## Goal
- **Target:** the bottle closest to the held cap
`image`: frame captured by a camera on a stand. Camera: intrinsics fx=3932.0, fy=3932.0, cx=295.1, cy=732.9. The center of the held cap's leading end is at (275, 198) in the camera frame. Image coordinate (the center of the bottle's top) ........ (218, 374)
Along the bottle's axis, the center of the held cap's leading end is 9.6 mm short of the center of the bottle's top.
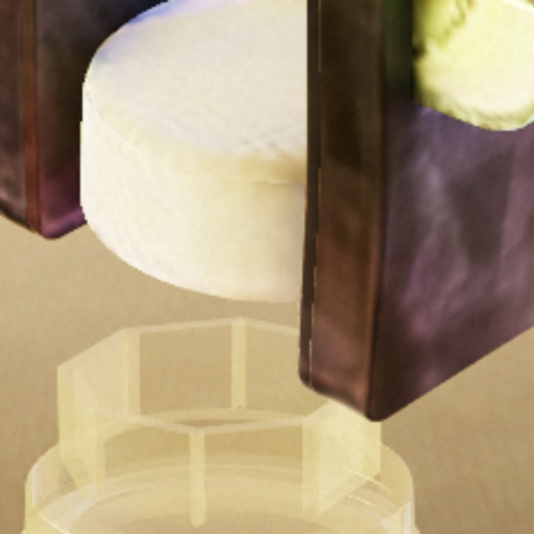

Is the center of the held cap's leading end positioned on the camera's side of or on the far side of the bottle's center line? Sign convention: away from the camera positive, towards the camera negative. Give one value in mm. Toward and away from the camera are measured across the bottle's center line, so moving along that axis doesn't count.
11.4

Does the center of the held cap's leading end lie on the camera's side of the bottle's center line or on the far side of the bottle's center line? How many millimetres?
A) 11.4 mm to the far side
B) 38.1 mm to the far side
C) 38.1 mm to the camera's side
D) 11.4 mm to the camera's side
A

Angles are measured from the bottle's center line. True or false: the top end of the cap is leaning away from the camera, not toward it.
False

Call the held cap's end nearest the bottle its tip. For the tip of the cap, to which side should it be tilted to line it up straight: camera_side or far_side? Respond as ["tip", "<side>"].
["tip", "camera_side"]

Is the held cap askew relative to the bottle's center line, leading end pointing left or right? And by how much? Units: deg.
left, 1.4°

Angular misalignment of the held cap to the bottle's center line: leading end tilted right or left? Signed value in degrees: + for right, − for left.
-1.4
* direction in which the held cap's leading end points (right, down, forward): [-0.03, 0.78, 0.63]
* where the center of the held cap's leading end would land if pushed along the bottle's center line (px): (275, 319)
